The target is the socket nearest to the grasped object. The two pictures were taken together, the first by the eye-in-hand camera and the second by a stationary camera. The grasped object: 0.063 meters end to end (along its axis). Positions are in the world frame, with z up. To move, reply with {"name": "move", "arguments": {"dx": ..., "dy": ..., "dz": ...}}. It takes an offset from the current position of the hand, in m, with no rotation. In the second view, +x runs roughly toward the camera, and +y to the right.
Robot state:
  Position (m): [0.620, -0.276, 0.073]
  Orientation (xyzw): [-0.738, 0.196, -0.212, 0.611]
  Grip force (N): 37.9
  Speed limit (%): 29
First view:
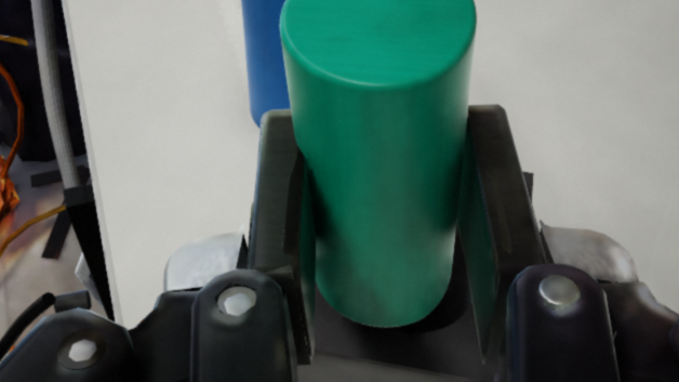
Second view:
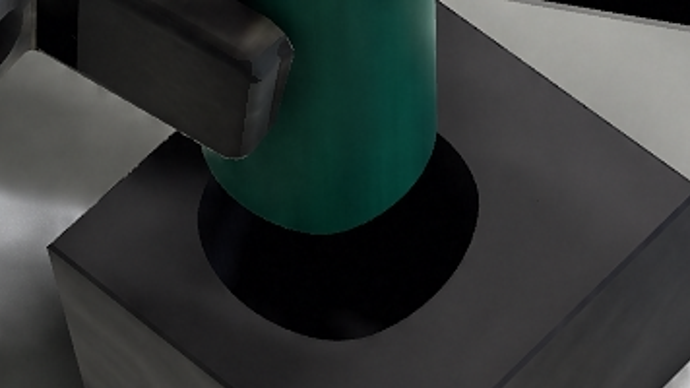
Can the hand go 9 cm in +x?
{"name": "move", "arguments": {"dx": 0.090, "dy": 0.000, "dz": 0.000}}
